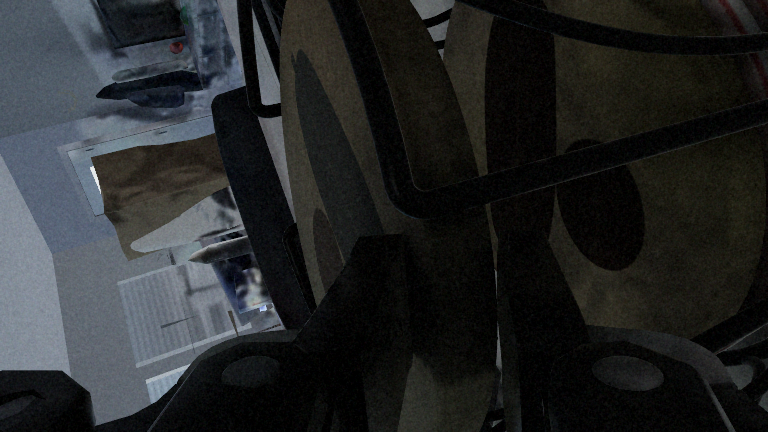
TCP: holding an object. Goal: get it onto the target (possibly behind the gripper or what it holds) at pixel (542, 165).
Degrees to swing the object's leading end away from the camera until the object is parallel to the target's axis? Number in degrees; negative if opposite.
-1

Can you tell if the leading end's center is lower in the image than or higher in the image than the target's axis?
Higher

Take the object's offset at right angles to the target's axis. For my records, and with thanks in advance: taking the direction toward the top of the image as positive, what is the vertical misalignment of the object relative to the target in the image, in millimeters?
+0.9 mm

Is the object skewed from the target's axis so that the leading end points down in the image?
Yes

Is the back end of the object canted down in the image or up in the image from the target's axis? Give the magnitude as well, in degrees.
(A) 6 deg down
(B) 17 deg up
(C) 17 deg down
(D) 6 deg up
D
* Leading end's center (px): (380, 213)
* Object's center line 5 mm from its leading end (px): (357, 218)
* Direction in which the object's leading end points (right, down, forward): [0.93, -0.19, 0.30]
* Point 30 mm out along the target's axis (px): (425, 203)
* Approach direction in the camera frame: [0.91, -0.29, 0.28]
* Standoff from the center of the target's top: 40.5 mm
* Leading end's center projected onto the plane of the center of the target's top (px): (541, 162)
